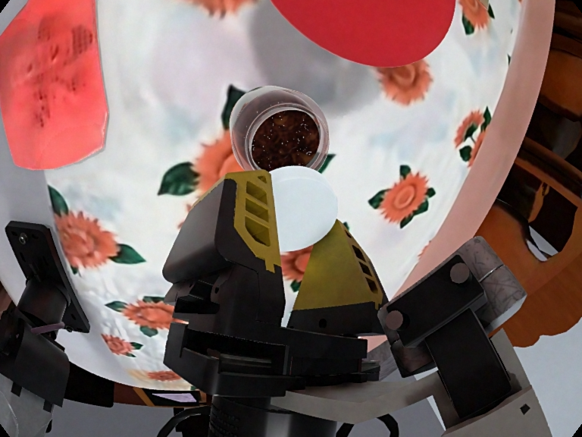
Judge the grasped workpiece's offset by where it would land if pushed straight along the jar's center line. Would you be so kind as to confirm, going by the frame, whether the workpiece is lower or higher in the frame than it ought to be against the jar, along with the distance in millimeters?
Lower, 32.8 mm

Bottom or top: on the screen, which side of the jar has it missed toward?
bottom

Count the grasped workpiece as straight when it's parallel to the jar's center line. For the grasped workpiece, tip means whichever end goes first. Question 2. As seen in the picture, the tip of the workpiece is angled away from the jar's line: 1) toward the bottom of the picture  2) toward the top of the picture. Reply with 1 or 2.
2

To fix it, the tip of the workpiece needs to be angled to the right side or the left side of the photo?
It needs to be angled to the left side.

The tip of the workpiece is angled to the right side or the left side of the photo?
It is angled to the right side.

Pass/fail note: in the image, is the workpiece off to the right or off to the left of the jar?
Off to the left

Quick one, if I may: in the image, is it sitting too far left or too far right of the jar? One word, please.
left
